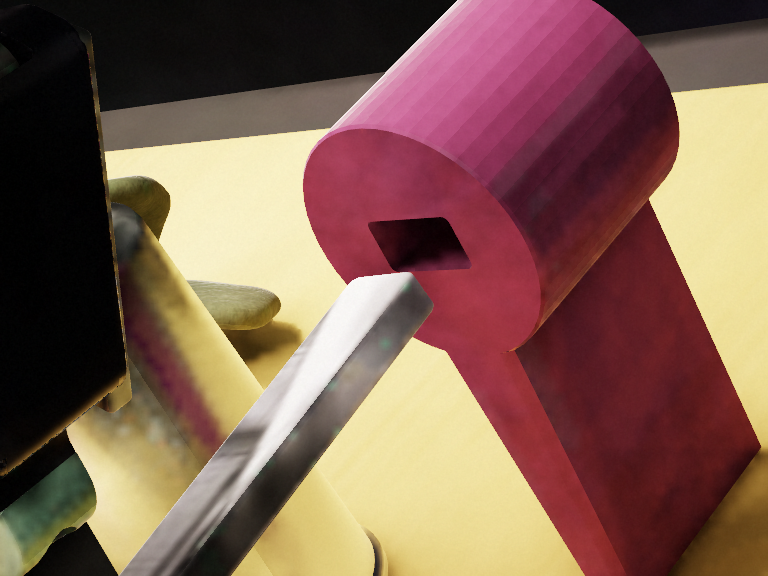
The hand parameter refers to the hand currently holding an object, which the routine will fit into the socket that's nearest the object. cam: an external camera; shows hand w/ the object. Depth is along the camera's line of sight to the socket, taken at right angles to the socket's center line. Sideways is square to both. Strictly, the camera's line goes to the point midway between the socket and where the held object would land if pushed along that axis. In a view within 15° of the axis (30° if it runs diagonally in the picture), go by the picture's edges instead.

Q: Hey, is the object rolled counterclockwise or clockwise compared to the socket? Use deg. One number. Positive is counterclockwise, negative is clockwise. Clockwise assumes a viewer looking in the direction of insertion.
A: 5
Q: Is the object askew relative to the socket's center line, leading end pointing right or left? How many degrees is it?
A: 4° left
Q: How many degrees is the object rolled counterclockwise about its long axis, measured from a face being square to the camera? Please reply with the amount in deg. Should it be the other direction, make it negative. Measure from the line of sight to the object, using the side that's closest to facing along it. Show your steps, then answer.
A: Across its leading end, its midline runs from x=383, y=270 to x=408, y=305
Square to the camera, that would run from x=377, y=274 to x=414, y=302
So it's rolled about 27° clockwise
Answer: -27
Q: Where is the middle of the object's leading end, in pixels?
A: x=396, y=288
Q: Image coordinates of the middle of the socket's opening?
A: x=419, y=245
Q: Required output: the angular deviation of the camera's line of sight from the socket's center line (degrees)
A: 54
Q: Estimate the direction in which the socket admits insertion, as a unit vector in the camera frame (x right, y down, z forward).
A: [0.56, -0.61, 0.57]
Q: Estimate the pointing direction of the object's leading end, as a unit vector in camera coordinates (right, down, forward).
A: [0.51, -0.65, 0.56]
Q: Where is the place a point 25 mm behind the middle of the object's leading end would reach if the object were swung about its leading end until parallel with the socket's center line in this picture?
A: x=310, y=382
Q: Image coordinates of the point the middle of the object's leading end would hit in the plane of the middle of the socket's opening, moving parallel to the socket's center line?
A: x=429, y=251
